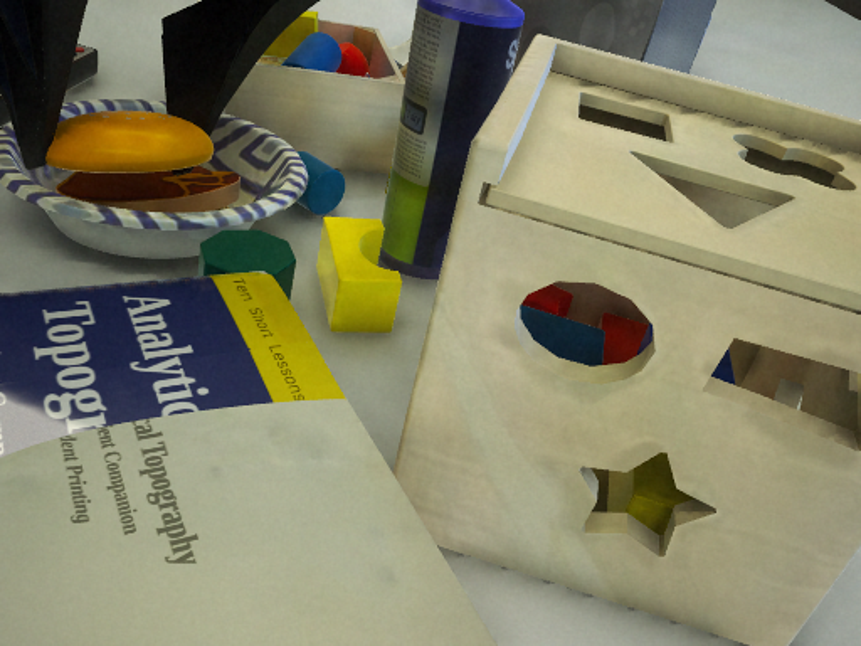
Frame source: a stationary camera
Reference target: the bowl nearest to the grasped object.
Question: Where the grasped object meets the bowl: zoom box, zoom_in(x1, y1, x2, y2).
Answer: zoom_in(0, 0, 420, 420)
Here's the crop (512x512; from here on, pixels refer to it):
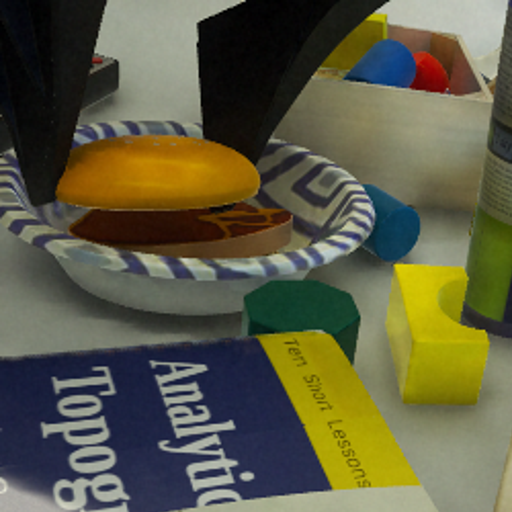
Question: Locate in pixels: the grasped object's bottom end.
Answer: (156, 195)
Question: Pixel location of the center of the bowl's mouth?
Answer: (190, 184)
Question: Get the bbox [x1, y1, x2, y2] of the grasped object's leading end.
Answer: [49, 181, 256, 213]
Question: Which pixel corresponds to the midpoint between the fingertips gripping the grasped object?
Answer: (143, 208)
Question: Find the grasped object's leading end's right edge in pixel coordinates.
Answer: (256, 195)
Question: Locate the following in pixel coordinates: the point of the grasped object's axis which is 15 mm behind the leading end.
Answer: (152, 154)
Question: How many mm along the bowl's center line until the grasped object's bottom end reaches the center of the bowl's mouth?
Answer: 12.2 mm
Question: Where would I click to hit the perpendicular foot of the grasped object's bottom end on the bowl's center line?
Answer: (191, 156)
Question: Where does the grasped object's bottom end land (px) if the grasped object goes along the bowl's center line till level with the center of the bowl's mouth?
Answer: (156, 226)
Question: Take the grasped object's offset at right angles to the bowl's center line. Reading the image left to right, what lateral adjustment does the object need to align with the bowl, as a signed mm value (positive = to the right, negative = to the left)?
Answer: +12.6 mm
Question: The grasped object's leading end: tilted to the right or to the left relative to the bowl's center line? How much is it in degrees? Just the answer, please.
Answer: 5° right
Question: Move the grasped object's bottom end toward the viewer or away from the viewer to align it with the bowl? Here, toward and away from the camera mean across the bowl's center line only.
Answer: away
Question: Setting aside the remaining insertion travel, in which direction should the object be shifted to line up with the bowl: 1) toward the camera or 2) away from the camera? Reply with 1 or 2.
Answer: 2
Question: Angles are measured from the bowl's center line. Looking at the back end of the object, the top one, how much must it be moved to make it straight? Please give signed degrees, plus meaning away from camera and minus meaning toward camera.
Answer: -15°
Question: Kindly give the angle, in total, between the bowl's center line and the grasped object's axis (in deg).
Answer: 15
